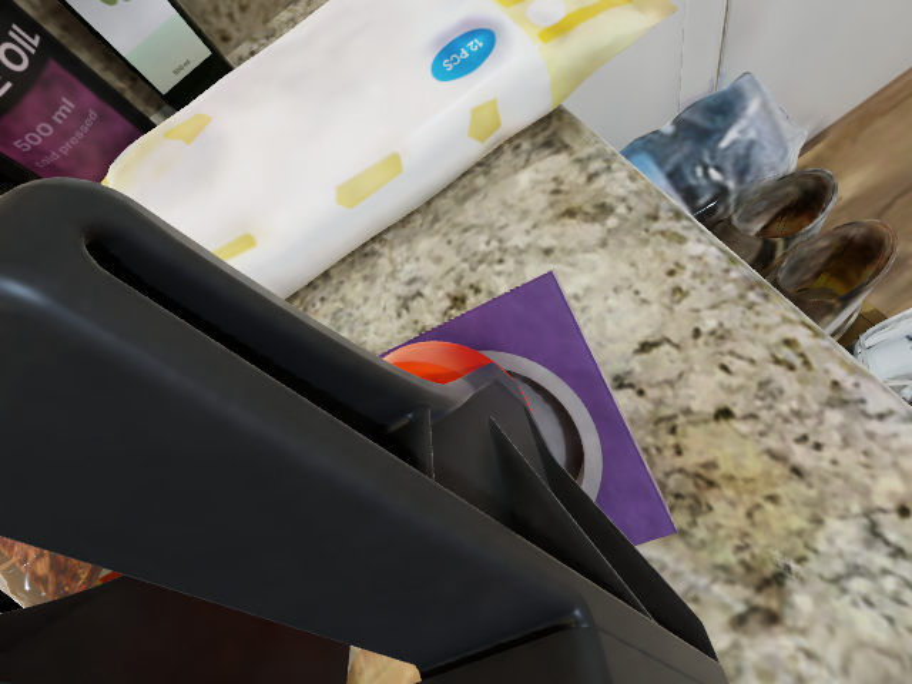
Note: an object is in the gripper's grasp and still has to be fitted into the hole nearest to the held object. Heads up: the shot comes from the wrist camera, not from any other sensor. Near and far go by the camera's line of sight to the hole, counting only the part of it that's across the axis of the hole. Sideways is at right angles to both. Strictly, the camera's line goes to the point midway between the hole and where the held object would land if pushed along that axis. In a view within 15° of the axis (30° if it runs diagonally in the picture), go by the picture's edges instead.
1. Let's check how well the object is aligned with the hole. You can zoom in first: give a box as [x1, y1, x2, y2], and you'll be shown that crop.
[290, 224, 750, 684]
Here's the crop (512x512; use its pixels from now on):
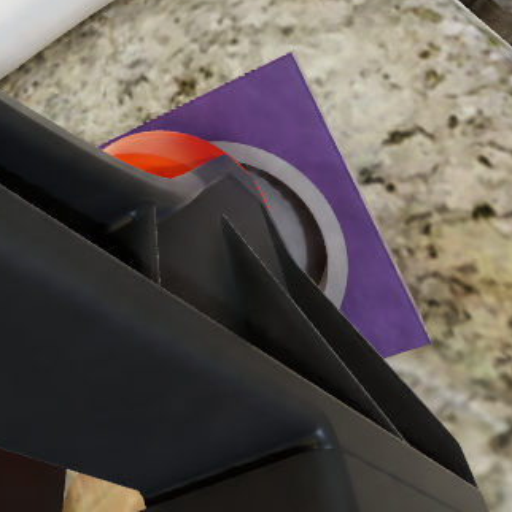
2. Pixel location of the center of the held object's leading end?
[168, 233]
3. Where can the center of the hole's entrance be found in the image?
[219, 261]
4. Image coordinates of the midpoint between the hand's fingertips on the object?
[139, 222]
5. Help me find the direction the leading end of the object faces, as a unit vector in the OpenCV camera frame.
[0.26, -0.23, 0.94]
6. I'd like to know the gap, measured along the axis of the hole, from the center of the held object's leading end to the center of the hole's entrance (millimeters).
5
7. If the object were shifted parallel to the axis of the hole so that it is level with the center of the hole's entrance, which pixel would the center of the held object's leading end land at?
[172, 227]
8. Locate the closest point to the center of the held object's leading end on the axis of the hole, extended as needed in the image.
[217, 268]
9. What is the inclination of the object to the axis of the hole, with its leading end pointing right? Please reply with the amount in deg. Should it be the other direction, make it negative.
0.7
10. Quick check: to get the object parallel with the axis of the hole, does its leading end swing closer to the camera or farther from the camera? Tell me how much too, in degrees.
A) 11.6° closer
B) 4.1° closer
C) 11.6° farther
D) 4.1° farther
D
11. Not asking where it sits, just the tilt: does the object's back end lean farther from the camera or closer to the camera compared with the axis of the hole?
farther
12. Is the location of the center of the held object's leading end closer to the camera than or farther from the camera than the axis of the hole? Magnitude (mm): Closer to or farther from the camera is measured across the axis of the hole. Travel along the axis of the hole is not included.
2 mm closer
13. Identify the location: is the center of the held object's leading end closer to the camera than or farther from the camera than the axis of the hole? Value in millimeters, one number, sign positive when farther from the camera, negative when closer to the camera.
-2
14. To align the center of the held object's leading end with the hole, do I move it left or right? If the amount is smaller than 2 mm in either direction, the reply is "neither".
right
